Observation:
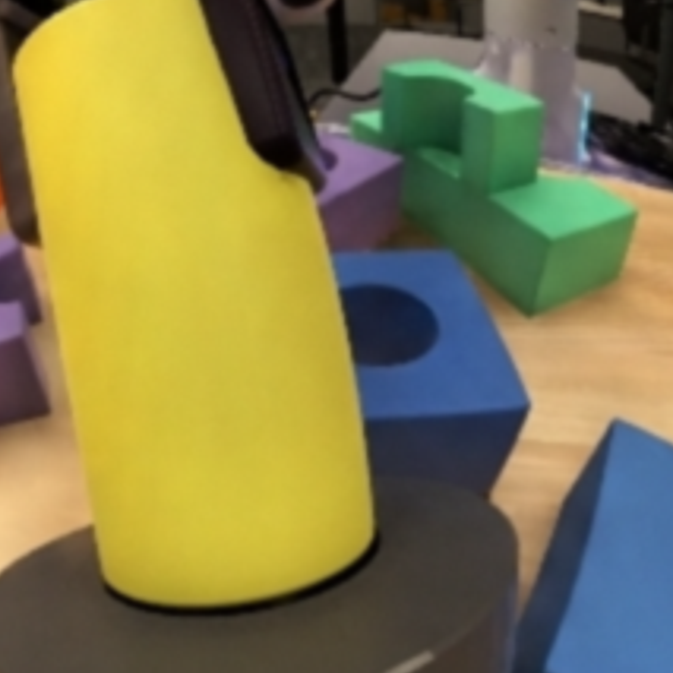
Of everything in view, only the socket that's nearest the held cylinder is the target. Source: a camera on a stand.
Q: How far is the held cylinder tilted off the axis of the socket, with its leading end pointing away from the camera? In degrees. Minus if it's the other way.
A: -1
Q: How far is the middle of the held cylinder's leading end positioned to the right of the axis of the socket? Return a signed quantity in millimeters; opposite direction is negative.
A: 0
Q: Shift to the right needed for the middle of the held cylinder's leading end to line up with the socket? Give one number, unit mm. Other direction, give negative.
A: 0
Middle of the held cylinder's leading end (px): (237, 550)
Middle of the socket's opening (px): (238, 552)
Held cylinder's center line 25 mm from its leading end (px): (207, 377)
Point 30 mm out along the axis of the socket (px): (204, 342)
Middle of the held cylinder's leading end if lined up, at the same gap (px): (238, 550)
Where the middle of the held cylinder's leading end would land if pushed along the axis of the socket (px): (237, 552)
